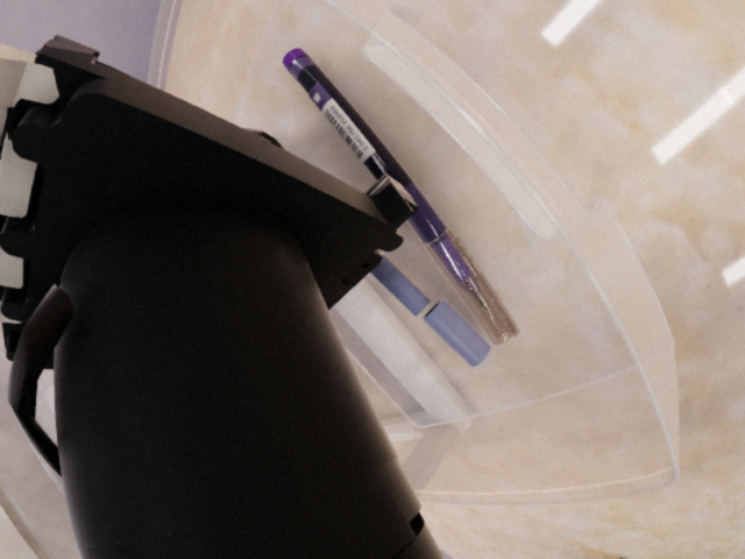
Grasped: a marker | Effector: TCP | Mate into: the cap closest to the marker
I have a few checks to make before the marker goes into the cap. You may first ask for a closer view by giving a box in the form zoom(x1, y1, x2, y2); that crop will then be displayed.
zoom(350, 210, 470, 330)
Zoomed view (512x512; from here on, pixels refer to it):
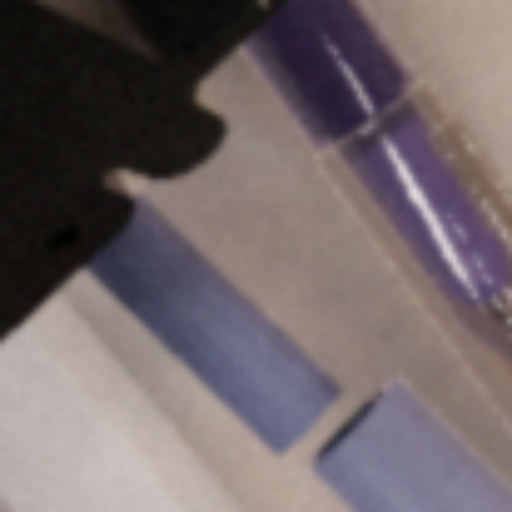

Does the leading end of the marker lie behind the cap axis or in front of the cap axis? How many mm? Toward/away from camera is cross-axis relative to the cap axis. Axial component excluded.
Unclear from this view: probably between 17 mm in front and 10 mm behind. I'd look again from closer, or from another side.

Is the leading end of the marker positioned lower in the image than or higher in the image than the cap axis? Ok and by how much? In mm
Lower, 2 mm

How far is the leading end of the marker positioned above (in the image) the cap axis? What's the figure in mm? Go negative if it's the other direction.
-2
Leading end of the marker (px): (311, 422)
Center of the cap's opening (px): (349, 425)
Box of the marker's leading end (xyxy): [278, 389, 344, 456]
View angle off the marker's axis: 86°
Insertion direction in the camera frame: [0.71, 0.70, -0.11]
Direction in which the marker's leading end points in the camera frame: [0.71, 0.69, -0.10]
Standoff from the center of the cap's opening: 3 mm
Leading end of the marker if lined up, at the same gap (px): (327, 404)
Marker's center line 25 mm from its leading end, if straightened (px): (126, 242)
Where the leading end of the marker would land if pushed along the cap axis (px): (332, 444)
